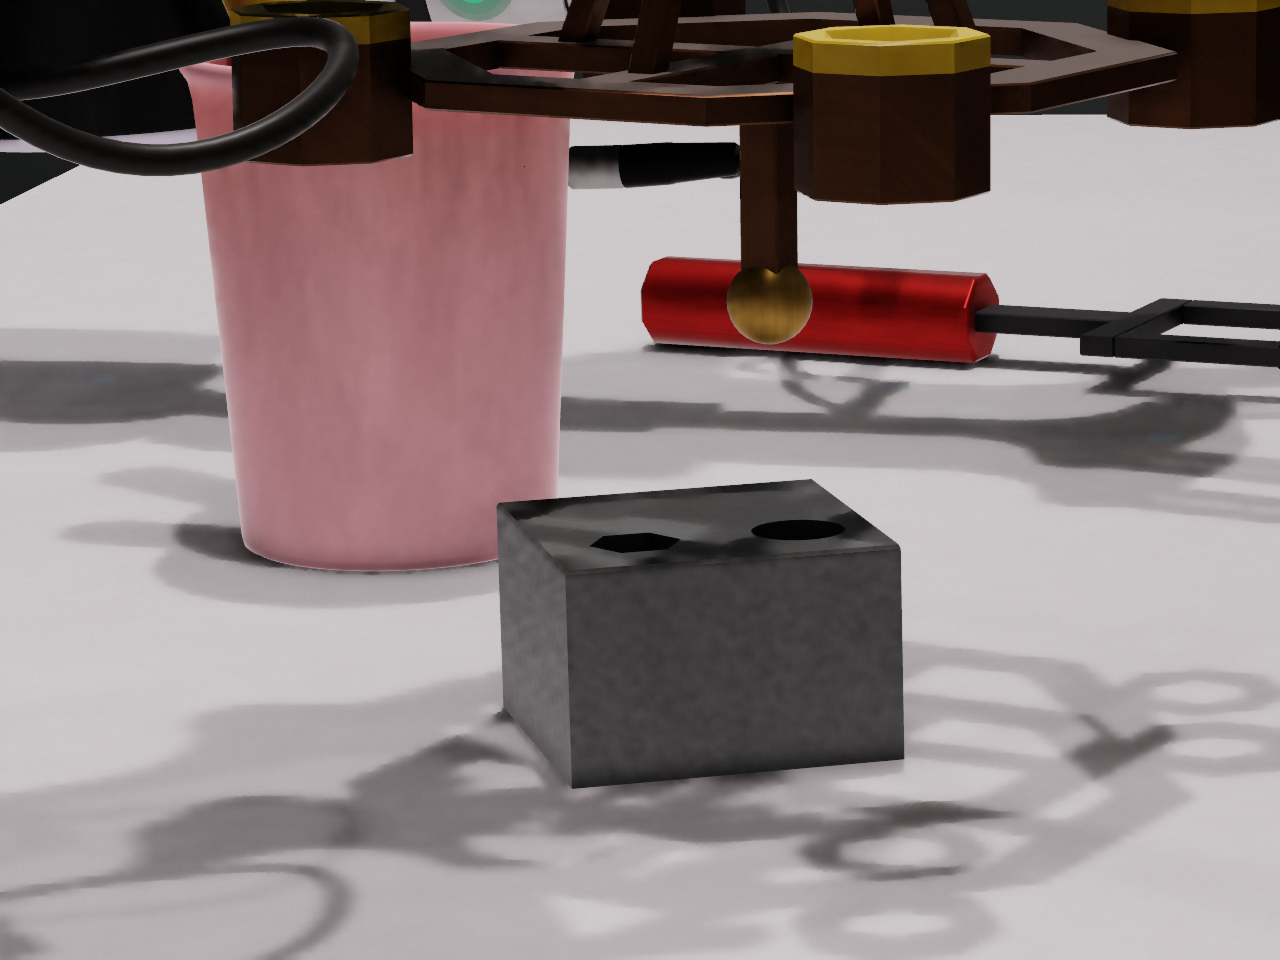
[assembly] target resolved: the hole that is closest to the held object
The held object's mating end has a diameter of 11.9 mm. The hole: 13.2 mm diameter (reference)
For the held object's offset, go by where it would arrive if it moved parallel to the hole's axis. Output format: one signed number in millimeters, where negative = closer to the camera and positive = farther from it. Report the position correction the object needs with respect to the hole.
1.1

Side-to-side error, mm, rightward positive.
-3.4 mm
